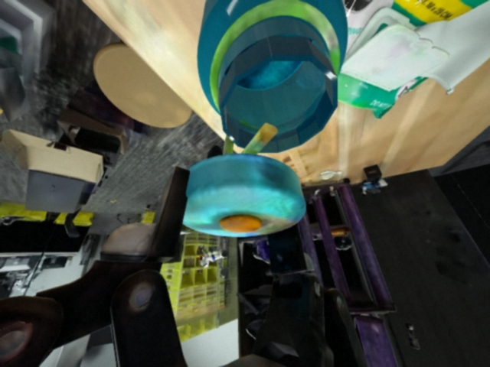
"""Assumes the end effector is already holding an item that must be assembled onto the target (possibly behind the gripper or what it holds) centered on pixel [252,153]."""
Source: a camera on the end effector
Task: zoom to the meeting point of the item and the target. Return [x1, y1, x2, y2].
[150, 60, 360, 270]
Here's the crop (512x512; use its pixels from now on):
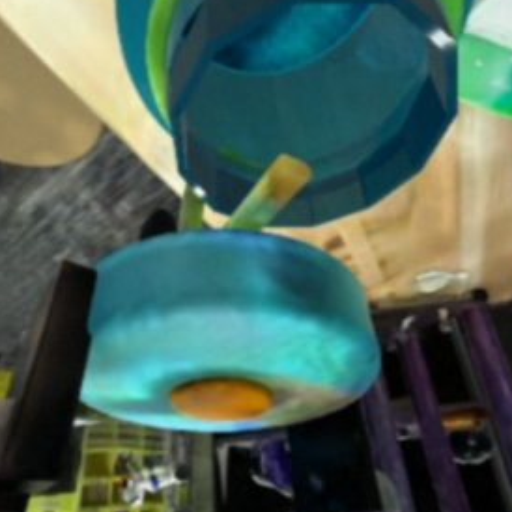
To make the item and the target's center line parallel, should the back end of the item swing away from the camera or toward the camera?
Away
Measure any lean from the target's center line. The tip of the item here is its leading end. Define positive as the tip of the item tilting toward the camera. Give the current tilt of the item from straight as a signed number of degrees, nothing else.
-8
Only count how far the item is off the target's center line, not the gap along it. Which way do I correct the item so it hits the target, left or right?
right
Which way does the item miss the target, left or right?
left
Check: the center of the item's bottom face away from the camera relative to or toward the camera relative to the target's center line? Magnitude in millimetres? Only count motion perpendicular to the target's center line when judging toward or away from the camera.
Away, 1 mm
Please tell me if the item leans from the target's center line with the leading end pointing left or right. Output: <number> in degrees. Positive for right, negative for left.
0
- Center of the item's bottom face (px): (220, 325)
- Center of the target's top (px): (249, 227)
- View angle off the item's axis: 59°
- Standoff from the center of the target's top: 29 mm
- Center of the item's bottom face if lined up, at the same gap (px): (256, 322)
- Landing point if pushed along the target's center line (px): (217, 231)
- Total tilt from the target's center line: 8°
